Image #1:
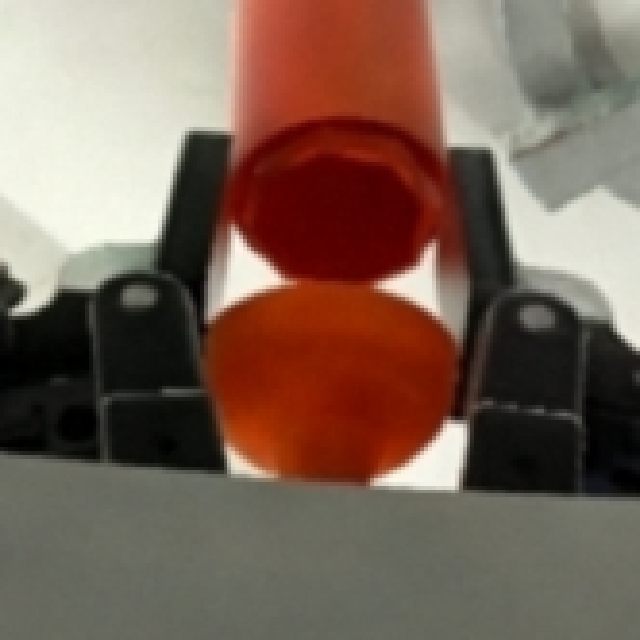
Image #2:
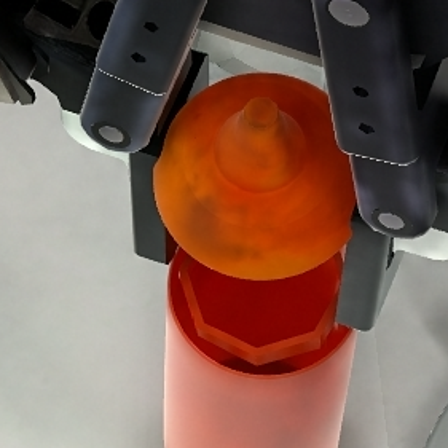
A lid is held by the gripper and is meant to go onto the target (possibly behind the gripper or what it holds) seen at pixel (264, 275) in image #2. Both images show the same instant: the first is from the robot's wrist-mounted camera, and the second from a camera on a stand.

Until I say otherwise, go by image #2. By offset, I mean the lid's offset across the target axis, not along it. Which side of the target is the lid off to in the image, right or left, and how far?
Right, 1 mm
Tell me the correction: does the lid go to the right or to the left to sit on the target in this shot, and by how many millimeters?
To the left, 1 millimeter
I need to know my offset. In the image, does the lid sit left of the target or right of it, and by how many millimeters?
Right of it, 1 mm
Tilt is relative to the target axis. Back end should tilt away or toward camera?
away
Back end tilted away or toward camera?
toward
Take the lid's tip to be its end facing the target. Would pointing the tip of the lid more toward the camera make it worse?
No
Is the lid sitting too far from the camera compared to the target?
Yes
